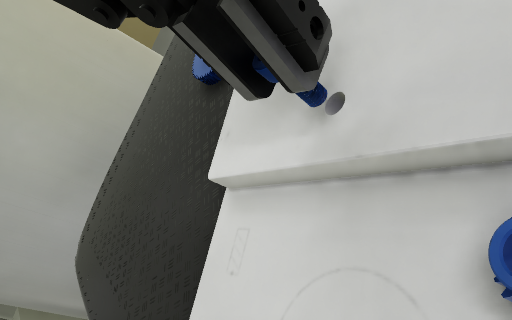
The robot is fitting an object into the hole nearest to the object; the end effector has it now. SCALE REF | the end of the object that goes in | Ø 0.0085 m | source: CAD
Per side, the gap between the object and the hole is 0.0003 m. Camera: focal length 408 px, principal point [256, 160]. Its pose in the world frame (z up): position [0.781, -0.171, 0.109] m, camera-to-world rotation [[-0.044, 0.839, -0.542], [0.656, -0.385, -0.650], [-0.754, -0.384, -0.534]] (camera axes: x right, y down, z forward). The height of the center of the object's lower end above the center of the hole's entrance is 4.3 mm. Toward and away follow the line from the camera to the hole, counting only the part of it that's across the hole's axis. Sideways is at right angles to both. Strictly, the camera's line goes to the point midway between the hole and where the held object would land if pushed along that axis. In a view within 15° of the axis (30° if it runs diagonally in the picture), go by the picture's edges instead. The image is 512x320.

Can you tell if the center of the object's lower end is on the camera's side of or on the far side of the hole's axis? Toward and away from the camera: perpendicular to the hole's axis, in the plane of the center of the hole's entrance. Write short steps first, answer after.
Leading end at [318, 97], hole at [334, 103]
Gap along the axis ≈ 4.3 mm
Pushed straight in, it lands at [326, 103]
Its miss has a component of 6.7 px away from the camera
Scale that way ≈ 1.7 px/mm
Offset = 6.7 / 1.7 = 3.9 mm
Answer: Far side

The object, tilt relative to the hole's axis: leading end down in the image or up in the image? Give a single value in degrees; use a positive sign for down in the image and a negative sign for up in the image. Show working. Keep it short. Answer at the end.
Leading end at [318, 97]
10 mm back along its center line: [301, 83]
If it were straight, that would be at [298, 84]
The difference has a component of 2.3 px up in the image
At about 3.01 px/mm, that's 2.3 / 3.01 = 0.8 mm
Its tail end leans asin(0.8 / 10) = 5° that way, so its leading end points down in the image
Answer: +5

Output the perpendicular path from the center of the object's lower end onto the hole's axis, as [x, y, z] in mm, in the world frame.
[2.3, 3.6, 0.0]

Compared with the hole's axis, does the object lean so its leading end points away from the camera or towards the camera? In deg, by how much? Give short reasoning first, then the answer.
Leading end at [318, 97]
10 mm back along its center line: [301, 83]
If it were straight, that would be at [298, 84]
The difference has a component of 1.6 px towards the camera
At about 1.56 px/mm, that's 1.6 / 1.56 = 1.0 mm
Its tail end leans asin(1.0 / 10) = 6° that way, so its leading end points away from the camera
Answer: Away, 6 degrees

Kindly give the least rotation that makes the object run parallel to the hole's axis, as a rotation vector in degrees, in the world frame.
[7, -2, 0]

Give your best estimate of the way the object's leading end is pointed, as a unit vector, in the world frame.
[-0.04, -0.12, -0.99]
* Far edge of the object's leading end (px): [312, 93]
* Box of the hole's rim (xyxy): [324, 92, 344, 115]
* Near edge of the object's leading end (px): [324, 102]
